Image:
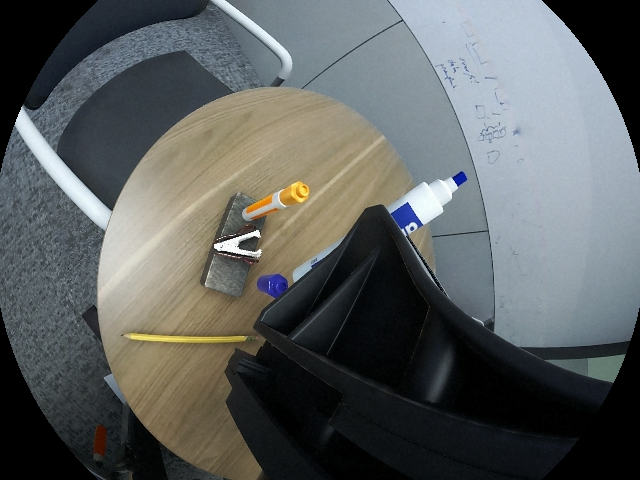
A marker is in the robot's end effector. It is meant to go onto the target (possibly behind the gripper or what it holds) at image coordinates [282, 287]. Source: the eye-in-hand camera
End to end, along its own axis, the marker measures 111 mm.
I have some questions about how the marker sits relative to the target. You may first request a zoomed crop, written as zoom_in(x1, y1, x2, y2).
zoom_in(230, 220, 330, 320)
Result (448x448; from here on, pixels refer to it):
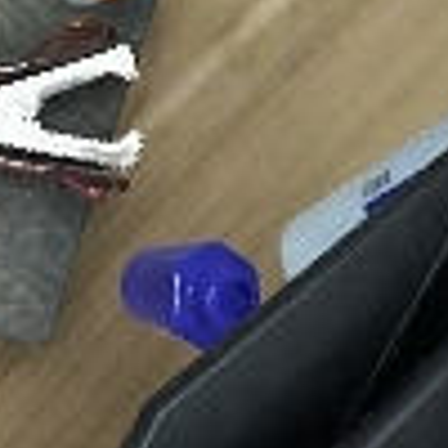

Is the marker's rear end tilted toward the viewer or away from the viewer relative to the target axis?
away

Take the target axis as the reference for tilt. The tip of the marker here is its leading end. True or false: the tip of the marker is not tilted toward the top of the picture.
True

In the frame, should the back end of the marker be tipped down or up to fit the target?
down

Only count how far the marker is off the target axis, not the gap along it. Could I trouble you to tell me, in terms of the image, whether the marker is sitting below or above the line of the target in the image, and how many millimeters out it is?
Above, 6.2 mm

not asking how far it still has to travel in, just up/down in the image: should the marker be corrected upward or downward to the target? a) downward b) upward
a

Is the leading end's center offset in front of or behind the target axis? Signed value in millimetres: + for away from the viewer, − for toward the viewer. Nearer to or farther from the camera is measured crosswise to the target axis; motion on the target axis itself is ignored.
-4.6

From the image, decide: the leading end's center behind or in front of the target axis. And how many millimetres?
in front, 4.6 mm

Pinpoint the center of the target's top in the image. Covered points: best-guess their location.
(235,301)

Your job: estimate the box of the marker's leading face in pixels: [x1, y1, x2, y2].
[279, 217, 370, 329]

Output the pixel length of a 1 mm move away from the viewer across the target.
5.0

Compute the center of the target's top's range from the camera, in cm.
17.2 cm

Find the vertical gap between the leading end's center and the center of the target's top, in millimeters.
30.5 mm

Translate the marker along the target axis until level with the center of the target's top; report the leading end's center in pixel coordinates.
(216,261)

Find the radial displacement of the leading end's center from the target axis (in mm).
7.7 mm
